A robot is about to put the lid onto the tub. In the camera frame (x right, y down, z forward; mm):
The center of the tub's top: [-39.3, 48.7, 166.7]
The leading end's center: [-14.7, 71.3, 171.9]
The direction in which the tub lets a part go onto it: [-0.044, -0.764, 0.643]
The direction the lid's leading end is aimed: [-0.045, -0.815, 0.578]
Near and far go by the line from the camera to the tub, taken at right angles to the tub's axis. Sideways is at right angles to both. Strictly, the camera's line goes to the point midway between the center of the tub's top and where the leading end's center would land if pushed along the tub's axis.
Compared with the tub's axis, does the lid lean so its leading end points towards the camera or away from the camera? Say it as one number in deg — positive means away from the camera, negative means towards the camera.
-5
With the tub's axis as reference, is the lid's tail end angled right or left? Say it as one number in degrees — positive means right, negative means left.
1
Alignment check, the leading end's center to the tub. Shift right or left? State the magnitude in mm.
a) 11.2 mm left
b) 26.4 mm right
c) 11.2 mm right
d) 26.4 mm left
d
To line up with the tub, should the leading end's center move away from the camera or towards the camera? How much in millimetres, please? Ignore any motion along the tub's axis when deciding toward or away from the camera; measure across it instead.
14.9 mm towards
